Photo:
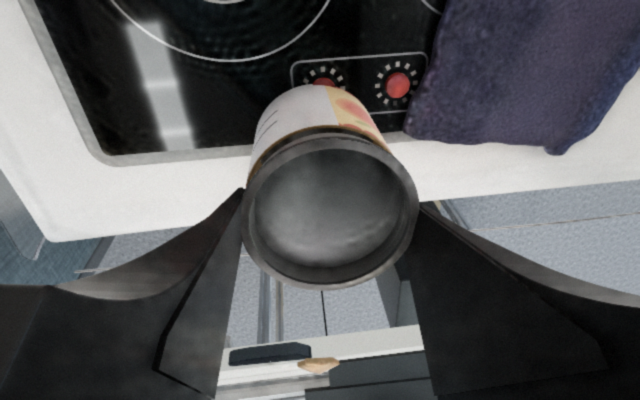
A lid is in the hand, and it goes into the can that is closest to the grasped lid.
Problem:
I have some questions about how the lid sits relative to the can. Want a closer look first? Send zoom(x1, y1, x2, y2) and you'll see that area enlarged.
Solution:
zoom(200, 50, 520, 370)
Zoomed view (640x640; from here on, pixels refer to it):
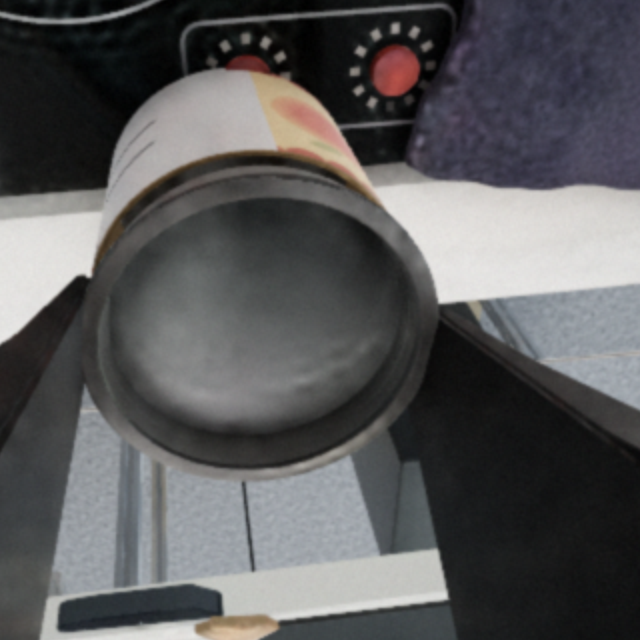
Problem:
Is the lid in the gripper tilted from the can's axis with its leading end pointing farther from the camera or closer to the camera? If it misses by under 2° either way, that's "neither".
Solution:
farther
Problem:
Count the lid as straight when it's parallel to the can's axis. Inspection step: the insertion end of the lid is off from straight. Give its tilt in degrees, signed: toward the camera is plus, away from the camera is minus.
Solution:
-5°
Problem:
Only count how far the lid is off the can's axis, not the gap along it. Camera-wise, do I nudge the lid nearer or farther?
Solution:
farther
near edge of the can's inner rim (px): (222, 157)
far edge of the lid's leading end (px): (277, 429)
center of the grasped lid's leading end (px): (254, 313)
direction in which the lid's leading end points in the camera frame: [-0.09, -0.50, 0.86]
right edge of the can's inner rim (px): (399, 266)
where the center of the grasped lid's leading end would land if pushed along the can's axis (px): (250, 292)
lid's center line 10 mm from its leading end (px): (260, 341)
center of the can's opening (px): (250, 296)
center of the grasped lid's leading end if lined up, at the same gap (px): (254, 316)
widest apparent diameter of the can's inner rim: 305 px
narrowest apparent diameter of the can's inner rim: 249 px
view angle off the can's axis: 35°
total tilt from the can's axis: 5°
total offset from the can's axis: 1 mm
